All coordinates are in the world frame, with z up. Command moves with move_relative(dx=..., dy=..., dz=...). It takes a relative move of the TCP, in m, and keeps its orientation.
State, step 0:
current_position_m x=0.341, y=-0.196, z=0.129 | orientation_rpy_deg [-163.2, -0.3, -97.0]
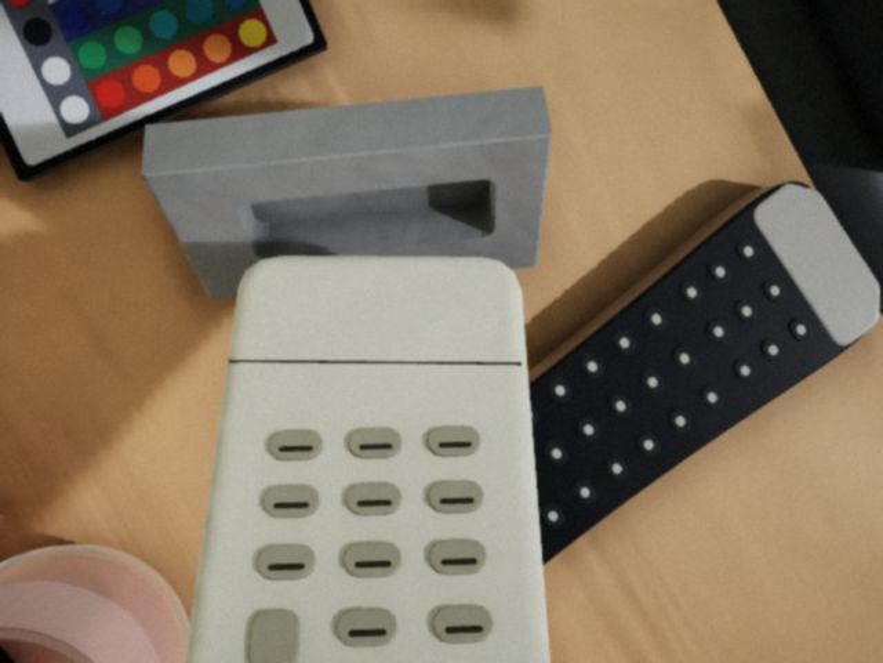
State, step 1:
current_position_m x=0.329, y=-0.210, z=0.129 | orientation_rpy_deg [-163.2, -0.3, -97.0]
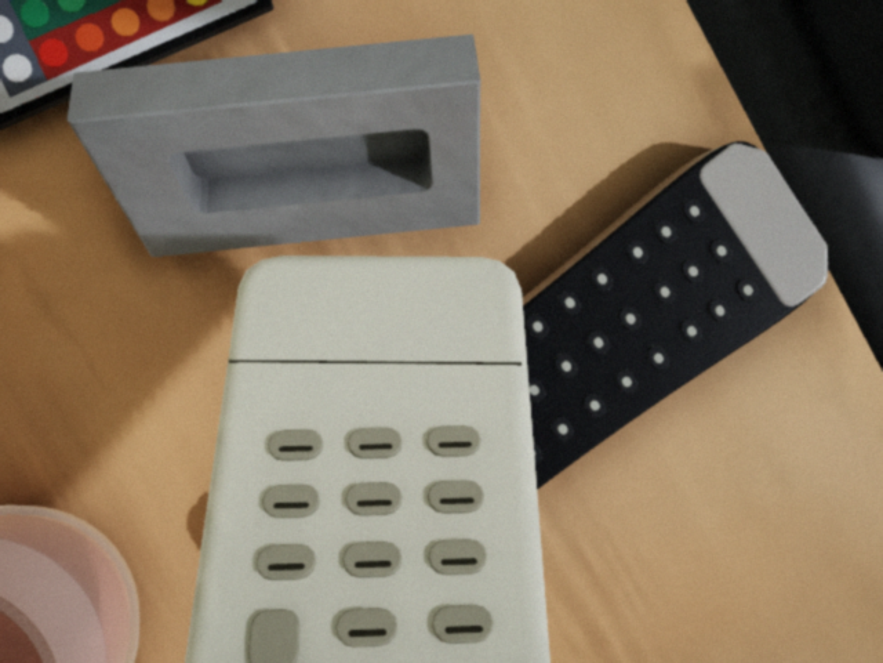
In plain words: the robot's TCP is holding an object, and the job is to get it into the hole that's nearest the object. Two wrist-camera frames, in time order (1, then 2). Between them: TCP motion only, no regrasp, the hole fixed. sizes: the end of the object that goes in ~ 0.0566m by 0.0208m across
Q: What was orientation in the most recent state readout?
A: [-163.2, -0.3, -97.0]
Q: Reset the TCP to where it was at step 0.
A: move_relative(dx=0.012, dy=0.014, dz=0.000)
